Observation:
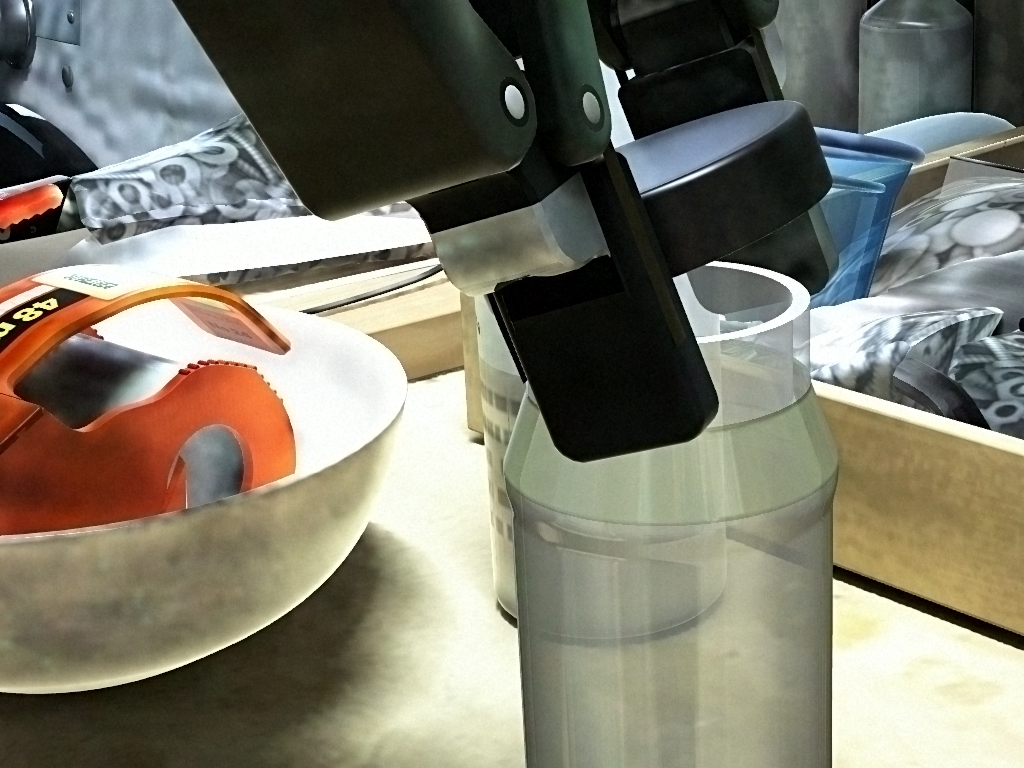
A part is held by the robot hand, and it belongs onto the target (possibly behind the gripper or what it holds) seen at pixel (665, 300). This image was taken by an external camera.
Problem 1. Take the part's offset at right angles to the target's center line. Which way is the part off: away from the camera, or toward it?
toward
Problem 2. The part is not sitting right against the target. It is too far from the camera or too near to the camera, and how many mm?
Too near to the camera, by 4.5 mm.
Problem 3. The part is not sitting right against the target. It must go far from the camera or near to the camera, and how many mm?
Far from the camera, by 4.5 mm.
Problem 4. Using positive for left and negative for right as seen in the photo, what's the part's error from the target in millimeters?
+0.6 mm
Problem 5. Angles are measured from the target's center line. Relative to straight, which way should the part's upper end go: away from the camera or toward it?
Its upper end should go toward the camera.
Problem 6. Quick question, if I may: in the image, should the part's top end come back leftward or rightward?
It should come back 19° rightward.
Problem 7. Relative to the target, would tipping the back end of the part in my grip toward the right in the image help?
Yes
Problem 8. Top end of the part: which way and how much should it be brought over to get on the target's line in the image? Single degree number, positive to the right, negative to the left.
19°
